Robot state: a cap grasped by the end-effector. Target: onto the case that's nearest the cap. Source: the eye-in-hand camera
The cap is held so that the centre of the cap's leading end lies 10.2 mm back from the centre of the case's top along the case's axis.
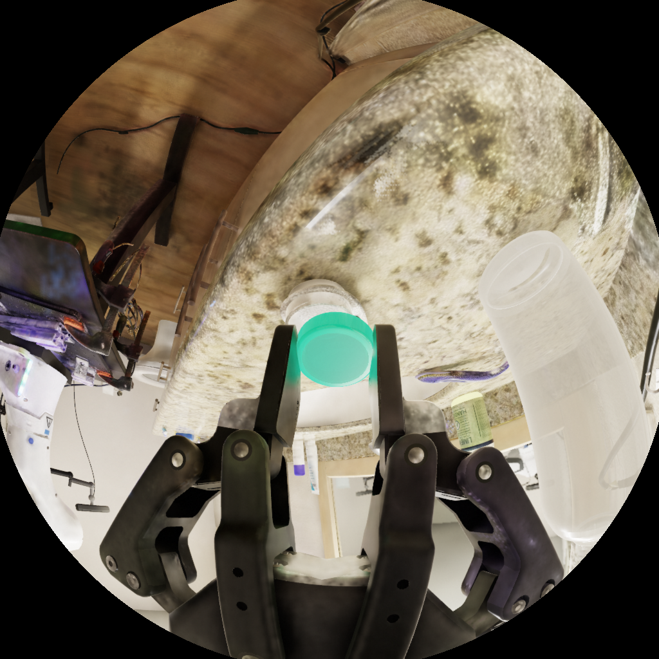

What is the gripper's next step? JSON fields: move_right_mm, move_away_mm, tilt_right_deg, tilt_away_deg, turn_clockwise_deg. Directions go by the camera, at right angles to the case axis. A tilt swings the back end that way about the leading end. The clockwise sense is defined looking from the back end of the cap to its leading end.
{"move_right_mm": -5.6, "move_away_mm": -1.1, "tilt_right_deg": 8, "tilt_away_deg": 26, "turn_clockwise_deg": 0}
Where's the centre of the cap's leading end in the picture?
(336, 346)
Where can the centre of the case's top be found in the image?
(319, 324)
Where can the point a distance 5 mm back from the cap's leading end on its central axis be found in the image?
(335, 354)
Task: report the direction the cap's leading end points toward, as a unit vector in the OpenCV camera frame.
[0.06, -0.56, 0.83]
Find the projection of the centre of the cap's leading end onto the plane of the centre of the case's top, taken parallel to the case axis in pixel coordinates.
(333, 324)
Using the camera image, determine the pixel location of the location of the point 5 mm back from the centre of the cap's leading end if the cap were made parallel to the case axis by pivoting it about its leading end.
(337, 357)
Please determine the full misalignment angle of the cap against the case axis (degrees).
27
